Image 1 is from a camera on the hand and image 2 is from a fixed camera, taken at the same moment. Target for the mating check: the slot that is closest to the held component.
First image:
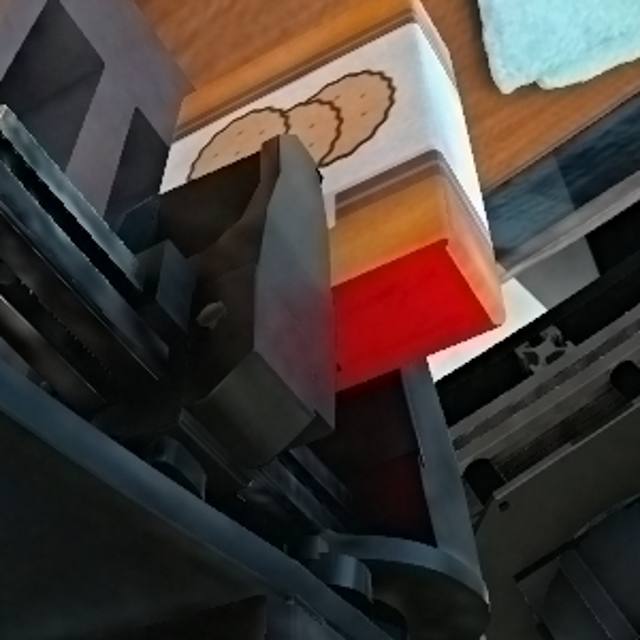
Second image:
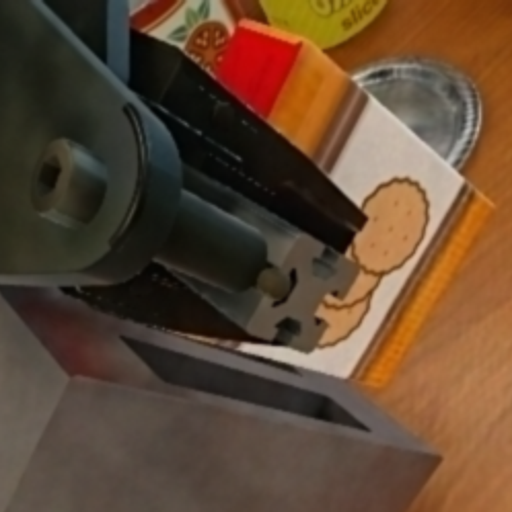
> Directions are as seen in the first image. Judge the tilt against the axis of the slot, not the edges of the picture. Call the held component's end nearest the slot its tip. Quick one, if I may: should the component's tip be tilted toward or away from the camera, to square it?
Toward
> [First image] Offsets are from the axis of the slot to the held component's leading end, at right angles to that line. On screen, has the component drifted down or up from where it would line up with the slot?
Down
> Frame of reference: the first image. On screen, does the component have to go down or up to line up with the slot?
Up
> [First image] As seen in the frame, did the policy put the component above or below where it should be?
Below
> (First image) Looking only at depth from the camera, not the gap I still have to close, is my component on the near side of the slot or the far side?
It's on the near side.
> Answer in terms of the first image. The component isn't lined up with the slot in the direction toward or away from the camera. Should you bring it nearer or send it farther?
Farther
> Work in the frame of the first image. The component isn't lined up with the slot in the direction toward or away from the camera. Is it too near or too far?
Too near
